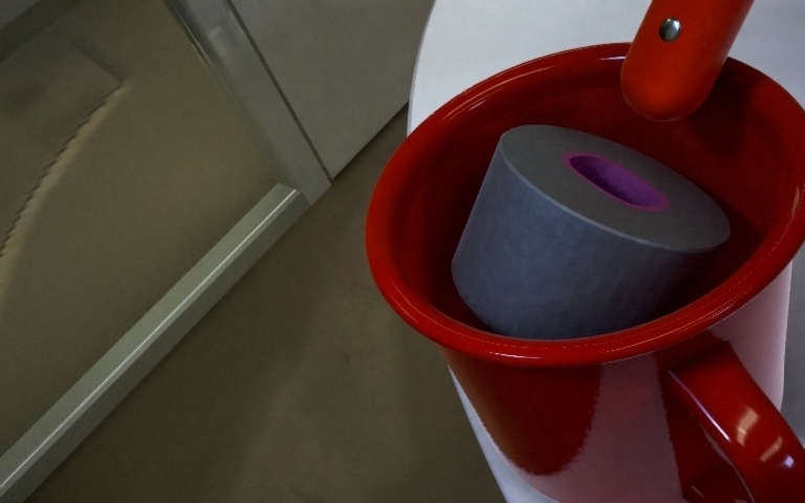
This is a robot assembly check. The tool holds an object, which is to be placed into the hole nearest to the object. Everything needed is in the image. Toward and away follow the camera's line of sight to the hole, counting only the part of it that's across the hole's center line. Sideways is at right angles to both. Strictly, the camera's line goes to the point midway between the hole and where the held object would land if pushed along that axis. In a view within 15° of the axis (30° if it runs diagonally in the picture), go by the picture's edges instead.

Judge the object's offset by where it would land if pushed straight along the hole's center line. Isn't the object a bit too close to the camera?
No

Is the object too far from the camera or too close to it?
Too far from the camera, by 2 mm.

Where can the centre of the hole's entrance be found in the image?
(615, 179)

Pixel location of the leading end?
(646, 117)

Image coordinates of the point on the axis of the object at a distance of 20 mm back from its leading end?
(691, 23)

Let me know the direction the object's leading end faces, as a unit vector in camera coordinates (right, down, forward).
[-0.28, 0.83, 0.49]

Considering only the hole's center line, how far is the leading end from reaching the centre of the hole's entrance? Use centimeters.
1.5 cm

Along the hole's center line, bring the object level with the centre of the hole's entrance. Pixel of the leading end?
(616, 177)

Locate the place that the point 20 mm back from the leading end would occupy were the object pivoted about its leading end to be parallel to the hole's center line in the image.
(691, 24)

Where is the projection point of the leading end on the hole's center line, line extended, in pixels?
(645, 119)

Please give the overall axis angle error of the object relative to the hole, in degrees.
0.8 deg
